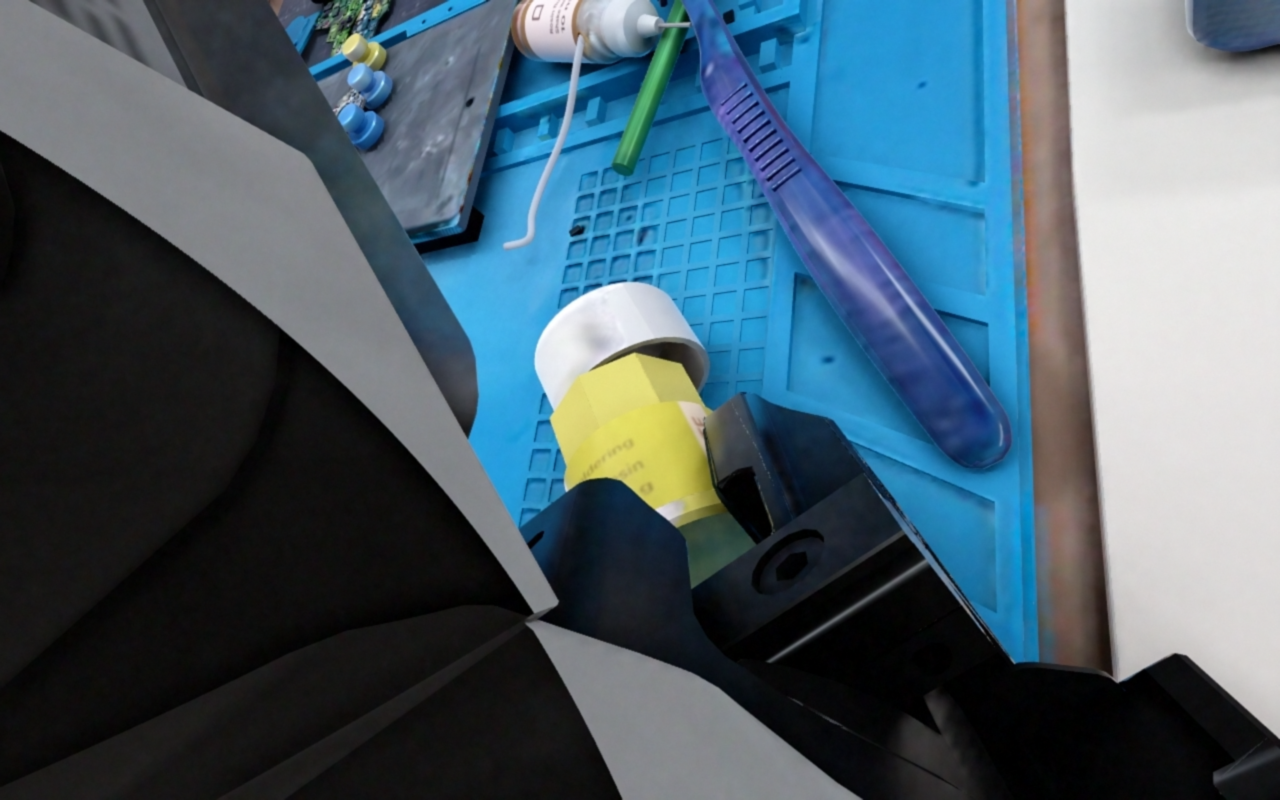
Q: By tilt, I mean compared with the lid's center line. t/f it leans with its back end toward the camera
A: true
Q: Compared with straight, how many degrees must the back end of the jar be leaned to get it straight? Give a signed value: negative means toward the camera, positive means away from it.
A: +6°
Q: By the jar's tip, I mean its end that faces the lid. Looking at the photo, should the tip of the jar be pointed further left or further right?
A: It should be pointed further left.
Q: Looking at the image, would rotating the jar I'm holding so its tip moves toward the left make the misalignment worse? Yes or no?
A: No
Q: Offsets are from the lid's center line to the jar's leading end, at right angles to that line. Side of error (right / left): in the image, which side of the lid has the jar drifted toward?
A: Left
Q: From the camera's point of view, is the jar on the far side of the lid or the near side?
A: The near side
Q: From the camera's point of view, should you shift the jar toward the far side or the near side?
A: The far side
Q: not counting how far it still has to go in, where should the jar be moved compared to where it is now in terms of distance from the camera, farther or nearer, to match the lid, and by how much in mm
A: farther, 3 mm
